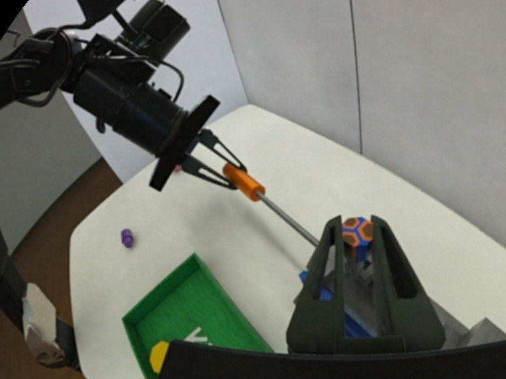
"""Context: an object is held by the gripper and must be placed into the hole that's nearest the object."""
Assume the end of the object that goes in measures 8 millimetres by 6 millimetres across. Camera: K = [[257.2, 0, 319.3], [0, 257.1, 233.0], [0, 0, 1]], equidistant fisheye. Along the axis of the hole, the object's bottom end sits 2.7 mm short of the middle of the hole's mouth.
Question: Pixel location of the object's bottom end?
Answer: [354, 271]
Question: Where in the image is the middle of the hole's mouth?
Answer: [363, 262]
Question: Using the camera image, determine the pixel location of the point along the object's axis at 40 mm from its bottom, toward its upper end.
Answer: [357, 233]
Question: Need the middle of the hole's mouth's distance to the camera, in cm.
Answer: 16.0 cm
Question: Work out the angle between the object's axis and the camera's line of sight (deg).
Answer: 26°
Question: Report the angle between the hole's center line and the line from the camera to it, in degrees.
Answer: 29°
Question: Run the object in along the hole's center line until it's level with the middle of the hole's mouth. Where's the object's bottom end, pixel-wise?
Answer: [354, 273]
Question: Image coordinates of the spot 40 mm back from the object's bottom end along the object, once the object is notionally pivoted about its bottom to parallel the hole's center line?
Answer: [353, 231]
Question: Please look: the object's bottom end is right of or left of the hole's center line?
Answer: left
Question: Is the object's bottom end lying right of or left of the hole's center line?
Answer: left
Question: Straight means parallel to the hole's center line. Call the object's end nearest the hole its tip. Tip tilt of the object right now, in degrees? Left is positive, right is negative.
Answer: +3°
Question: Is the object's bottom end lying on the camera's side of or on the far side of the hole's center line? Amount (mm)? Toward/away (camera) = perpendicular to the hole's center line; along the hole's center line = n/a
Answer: camera's side, 7 mm
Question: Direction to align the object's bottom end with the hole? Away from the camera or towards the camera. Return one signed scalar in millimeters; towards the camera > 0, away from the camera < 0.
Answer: -7
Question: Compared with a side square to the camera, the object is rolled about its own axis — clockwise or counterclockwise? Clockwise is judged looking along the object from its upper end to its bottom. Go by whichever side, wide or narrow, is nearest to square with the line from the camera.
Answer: clockwise
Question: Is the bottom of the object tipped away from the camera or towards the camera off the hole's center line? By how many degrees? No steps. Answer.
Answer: away, 1°
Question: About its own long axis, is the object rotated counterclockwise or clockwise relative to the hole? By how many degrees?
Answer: counterclockwise, 6°
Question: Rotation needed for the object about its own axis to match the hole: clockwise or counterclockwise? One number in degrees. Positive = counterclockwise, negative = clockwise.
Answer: -6
